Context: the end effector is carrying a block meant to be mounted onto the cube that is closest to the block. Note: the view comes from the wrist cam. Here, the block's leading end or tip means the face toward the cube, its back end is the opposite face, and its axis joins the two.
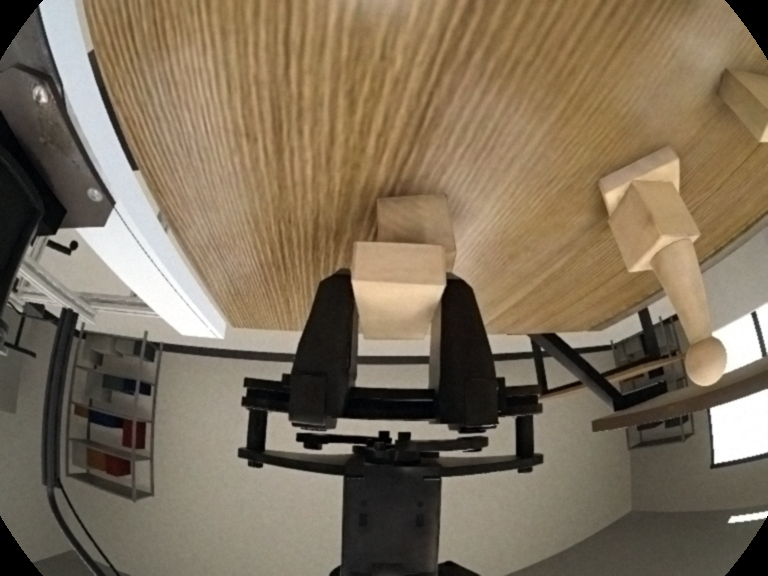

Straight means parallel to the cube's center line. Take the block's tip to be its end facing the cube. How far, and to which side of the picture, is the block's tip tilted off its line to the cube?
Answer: 4° to the right

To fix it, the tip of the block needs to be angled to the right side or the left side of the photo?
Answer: It needs to be angled to the left side.

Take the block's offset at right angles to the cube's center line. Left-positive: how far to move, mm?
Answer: -9 mm

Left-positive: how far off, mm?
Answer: 9 mm

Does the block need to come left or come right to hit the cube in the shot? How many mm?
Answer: Right, 9 mm

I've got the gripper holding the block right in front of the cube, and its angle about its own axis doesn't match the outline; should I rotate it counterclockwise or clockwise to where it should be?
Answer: Rotate it 5° counterclockwise.

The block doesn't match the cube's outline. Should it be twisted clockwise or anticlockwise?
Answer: anticlockwise

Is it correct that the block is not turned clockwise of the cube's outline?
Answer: No

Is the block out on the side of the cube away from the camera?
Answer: No

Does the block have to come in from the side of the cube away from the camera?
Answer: No

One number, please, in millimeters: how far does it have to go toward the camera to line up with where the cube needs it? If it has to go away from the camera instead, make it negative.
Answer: -2 mm
